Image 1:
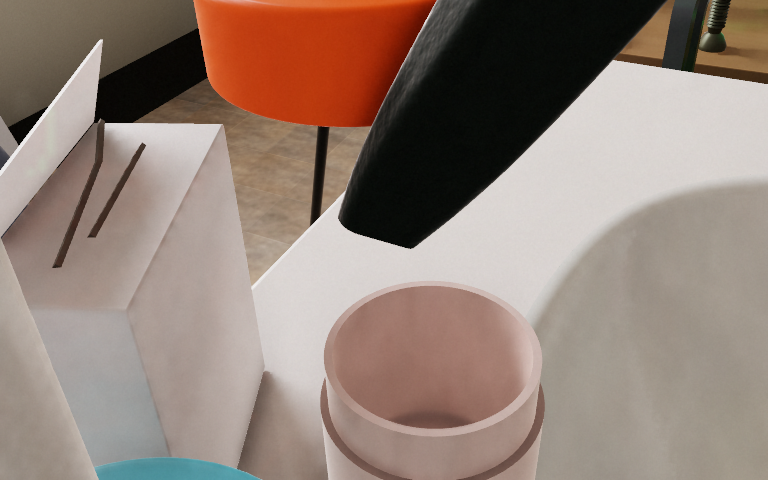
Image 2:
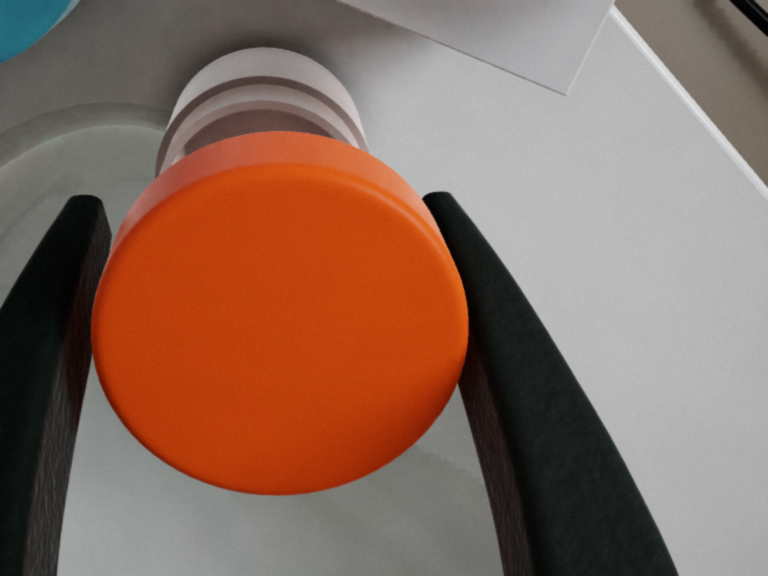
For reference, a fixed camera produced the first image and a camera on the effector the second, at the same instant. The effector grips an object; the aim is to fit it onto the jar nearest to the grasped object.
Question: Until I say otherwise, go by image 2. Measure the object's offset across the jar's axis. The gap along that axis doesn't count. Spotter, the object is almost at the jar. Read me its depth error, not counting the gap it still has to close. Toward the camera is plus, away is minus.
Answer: +12.1 mm
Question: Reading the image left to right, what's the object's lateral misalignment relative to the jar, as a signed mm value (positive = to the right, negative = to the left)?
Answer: +3.7 mm
